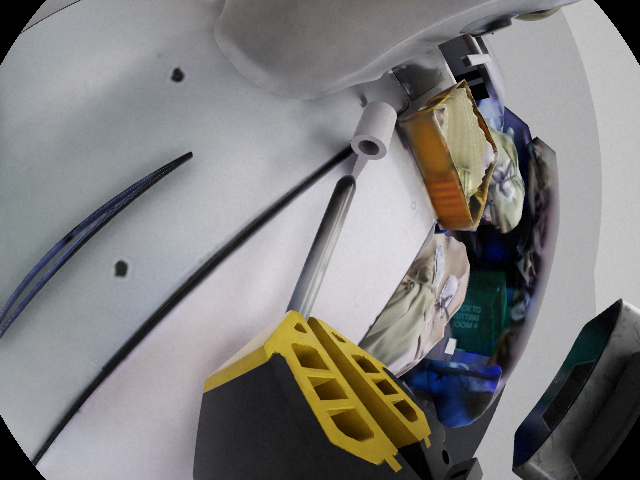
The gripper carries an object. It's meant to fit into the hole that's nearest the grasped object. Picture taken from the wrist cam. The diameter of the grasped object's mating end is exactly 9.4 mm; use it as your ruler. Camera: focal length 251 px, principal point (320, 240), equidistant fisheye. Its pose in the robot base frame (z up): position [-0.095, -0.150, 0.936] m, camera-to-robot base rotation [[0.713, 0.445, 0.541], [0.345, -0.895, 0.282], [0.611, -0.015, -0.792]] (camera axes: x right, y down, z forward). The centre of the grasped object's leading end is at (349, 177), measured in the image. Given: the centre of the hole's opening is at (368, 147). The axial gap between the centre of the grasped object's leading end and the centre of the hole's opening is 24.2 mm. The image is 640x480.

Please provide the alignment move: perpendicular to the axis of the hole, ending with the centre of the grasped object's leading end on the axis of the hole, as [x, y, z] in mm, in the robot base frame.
[5.4, 0.0, -0.8]

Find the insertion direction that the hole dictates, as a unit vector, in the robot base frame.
[0.00, 1.00, 0.00]

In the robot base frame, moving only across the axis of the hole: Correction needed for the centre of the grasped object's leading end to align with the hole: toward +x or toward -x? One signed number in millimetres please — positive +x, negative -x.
5.4

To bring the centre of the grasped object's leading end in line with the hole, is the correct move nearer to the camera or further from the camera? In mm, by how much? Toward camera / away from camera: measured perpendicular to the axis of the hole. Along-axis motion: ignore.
3.9 mm further

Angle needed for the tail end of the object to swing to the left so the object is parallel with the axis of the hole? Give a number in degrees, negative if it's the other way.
0

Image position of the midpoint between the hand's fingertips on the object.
(293, 320)

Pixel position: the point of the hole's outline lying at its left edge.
(358, 144)

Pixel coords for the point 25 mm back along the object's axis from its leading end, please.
(331, 225)

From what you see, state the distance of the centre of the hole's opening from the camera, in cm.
13.5 cm

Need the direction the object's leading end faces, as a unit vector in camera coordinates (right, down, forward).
[0.35, -0.90, 0.26]

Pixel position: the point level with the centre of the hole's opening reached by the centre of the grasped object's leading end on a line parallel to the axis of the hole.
(363, 140)

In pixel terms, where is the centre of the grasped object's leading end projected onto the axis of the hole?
(355, 184)
